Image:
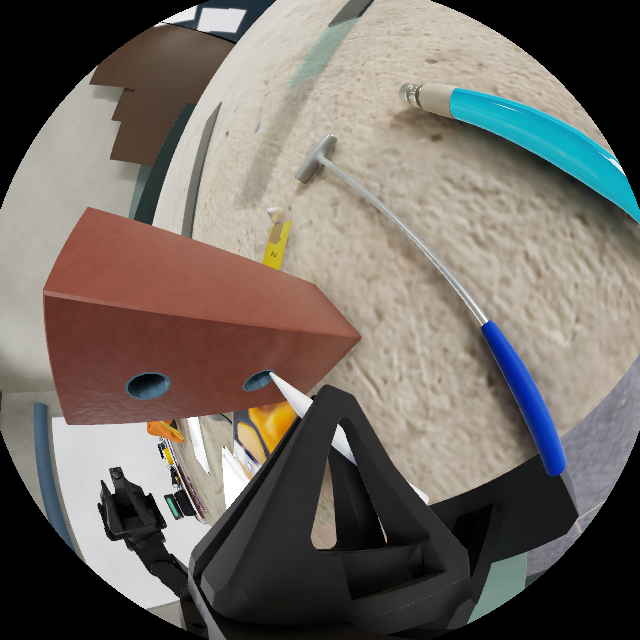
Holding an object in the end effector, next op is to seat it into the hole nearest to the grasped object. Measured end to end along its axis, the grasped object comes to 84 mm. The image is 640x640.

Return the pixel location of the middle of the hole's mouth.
[259, 380]
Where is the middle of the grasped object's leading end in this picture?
[270, 372]
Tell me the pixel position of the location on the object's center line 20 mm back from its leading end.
[309, 411]
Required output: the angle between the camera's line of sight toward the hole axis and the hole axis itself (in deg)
66
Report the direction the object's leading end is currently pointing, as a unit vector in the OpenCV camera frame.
[-0.72, -0.68, 0.15]
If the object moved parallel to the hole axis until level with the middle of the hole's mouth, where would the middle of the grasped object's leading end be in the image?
[268, 370]
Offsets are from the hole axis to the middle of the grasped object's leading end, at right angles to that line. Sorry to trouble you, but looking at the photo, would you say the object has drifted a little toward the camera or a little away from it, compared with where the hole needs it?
toward
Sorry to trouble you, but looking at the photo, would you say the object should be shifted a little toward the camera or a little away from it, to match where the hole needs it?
away
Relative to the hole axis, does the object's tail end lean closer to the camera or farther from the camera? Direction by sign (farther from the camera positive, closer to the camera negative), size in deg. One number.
16
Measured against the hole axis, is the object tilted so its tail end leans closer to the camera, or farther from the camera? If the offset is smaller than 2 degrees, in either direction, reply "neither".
farther
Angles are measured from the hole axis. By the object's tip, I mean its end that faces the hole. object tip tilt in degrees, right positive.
-14
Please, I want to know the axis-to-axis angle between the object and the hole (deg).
21
